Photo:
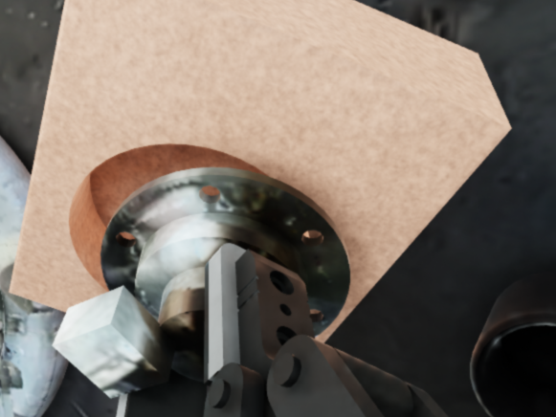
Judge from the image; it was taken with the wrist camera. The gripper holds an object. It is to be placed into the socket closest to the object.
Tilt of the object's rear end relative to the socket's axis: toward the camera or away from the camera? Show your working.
If it were straight, the object would be seen about 45° from end-on
It's seen about 43° from end-on
Its rear end leans 45 - 43 = 2° toward the camera, so its leading end points away from the camera
=> Toward

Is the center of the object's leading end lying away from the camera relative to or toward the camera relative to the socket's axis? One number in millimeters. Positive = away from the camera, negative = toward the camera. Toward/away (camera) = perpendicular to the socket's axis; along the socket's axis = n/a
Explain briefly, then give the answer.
Leading end at (223, 268), socket at (186, 247)
Gap along the axis ≈ 10.3 mm
Pushed straight in, it lands at (227, 244)
Its miss has a component of 11.1 px toward the camera
Scale that way ≈ 2.4 px/mm
Offset = 11.1 / 2.4 = 4.6 mm
=> -4.6

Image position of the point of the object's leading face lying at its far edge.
(204, 344)

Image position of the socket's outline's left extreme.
(68, 221)

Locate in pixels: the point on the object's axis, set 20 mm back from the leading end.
(214, 320)

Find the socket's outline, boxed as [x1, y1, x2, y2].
[69, 144, 309, 326]

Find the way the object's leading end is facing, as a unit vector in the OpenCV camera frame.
[0.15, -0.63, 0.76]

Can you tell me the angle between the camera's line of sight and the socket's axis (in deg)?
44

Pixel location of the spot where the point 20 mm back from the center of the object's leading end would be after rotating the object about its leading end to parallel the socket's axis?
(213, 322)
